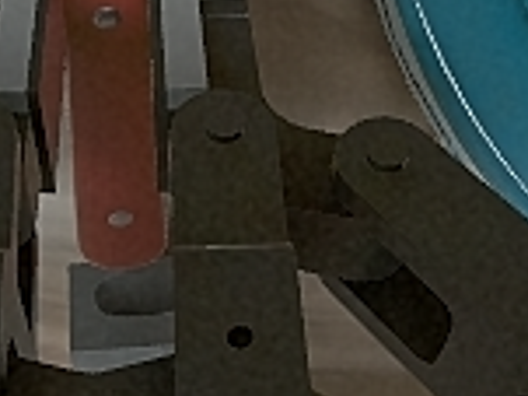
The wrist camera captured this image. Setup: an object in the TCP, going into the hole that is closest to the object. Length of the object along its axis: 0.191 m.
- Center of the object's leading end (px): (123, 257)
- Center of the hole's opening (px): (141, 294)
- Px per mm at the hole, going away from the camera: 3.8
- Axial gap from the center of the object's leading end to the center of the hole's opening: 6.9 mm
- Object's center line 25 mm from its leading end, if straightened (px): (114, 169)
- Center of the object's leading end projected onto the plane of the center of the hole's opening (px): (126, 279)
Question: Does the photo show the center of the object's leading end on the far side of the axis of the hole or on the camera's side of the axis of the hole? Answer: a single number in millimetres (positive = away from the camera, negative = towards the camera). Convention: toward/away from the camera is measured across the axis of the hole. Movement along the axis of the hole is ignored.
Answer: 4.4
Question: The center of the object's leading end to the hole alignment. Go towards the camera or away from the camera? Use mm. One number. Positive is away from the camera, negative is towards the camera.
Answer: -4.4
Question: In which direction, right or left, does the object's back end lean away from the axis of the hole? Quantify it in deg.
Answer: 1° right
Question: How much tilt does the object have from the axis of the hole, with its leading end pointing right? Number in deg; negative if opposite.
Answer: -1
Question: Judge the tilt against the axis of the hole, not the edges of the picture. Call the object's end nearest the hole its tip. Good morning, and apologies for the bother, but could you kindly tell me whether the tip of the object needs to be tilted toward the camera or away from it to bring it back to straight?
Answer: Toward
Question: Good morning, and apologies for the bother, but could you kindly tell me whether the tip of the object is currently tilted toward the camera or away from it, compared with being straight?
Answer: Away
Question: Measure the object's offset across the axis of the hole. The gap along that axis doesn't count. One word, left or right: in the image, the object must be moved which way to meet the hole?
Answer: right
